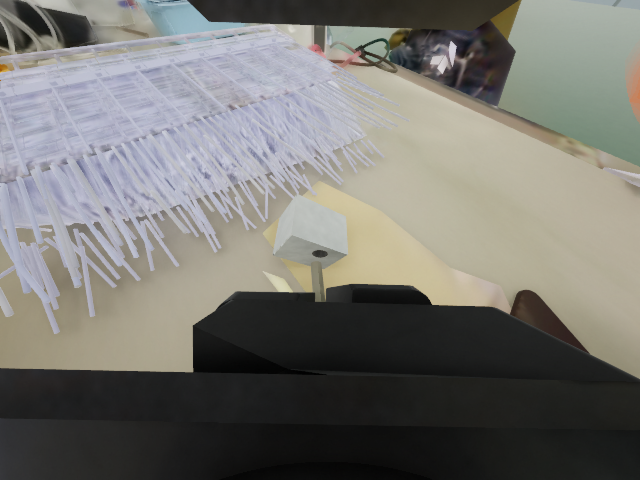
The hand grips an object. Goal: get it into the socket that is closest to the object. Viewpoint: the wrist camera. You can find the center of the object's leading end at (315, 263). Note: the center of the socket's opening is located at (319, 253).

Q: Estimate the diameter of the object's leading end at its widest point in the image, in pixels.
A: 11 px
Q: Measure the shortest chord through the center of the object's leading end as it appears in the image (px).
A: 5 px
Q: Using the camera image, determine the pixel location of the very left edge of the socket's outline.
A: (313, 253)
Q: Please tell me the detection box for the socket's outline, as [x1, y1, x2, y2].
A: [313, 250, 326, 257]
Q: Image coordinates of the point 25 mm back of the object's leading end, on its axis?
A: (319, 297)
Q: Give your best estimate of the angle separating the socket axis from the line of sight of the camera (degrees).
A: 61°
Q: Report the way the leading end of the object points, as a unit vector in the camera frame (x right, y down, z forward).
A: [-0.09, -0.84, 0.54]
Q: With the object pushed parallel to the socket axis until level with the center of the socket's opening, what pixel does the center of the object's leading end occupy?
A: (316, 252)
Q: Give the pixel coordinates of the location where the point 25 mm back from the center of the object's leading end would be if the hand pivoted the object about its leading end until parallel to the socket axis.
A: (314, 297)
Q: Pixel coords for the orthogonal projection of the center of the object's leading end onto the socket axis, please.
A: (319, 265)
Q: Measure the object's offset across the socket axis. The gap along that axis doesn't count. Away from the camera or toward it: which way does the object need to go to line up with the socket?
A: away
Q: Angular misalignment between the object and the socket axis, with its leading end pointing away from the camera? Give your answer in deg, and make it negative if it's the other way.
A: 0
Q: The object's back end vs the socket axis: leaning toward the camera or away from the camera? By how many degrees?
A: 0°
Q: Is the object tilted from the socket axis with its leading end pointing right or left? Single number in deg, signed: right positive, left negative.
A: -7
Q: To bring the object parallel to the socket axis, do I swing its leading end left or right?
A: right
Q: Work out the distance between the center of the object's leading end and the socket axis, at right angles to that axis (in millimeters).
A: 3.9 mm
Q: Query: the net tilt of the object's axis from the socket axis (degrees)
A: 7°
